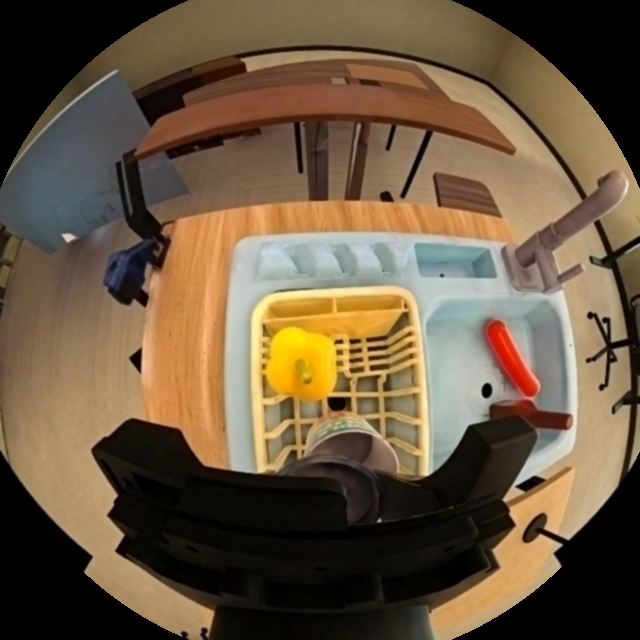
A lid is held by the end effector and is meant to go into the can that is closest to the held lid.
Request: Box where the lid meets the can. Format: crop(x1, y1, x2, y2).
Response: crop(230, 350, 480, 600)
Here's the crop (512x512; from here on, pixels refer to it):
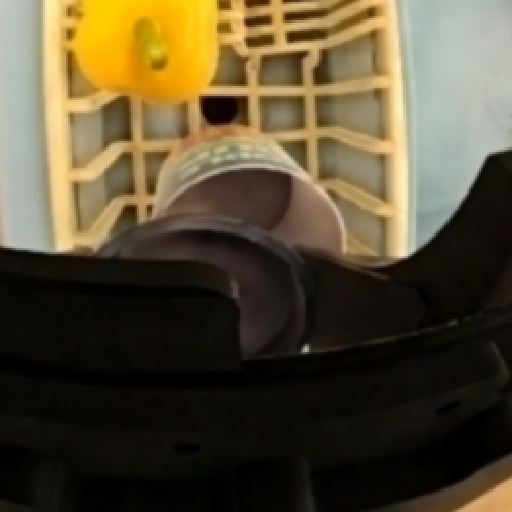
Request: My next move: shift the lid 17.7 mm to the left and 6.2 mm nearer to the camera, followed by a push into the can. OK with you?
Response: Not yet. That move goes the wrong way. Tilt the lid's tail end 5° nearer to the camera, pivoting on its leading end. Shift the lid 17.7 mm to the right and 6.2 mm nearer to the camera. Then push it straight in.
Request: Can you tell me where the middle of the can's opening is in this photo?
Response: x=247, y=257
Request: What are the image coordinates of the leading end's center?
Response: x=193, y=300
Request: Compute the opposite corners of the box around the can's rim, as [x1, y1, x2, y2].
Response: [147, 167, 342, 335]
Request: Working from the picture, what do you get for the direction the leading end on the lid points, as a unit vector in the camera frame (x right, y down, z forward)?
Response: [0.00, 0.14, 0.99]
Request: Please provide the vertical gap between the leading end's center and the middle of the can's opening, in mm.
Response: 10.4 mm
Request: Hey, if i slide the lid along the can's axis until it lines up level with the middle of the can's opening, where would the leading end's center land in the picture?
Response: x=192, y=284
